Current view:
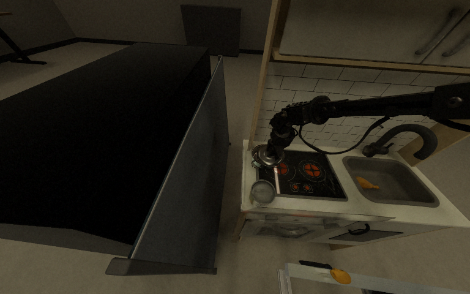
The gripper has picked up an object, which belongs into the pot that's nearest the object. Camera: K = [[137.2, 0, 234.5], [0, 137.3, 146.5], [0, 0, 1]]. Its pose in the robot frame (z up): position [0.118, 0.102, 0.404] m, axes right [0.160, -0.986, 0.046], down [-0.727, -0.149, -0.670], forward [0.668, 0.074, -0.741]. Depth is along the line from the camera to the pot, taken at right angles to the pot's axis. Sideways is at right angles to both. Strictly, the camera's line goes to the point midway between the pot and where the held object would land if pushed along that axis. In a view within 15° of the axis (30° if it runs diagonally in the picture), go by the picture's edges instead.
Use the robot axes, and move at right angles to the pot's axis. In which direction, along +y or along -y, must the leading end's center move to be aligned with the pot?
+y

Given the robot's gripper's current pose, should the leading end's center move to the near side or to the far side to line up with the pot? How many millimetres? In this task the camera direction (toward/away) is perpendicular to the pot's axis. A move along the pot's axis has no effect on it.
Hard to tell from this view: somewhere between 1 mm to the near side and 19 mm to the far side. A closer look or another angle would help.

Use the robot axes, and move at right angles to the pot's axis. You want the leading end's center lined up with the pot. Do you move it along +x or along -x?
+x

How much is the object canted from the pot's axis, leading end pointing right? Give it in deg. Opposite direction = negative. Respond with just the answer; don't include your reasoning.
8

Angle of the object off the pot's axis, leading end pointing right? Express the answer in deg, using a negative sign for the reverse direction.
8

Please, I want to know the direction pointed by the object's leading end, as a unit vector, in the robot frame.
[0.17, -0.18, -0.97]

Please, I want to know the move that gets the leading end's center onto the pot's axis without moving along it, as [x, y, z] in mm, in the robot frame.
[15.0, 12.0, 0.0]

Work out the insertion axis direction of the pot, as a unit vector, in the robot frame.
[0.00, 0.00, -1.00]
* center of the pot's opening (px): (265, 154)
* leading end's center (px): (270, 154)
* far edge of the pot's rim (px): (268, 145)
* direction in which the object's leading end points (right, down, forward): [0.16, 0.56, 0.81]

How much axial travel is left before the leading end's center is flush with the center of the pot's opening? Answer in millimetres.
Unclear at this size: about 11 to 61 mm. A closer look would settle it.
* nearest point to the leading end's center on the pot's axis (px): (266, 150)
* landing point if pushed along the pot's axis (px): (268, 157)
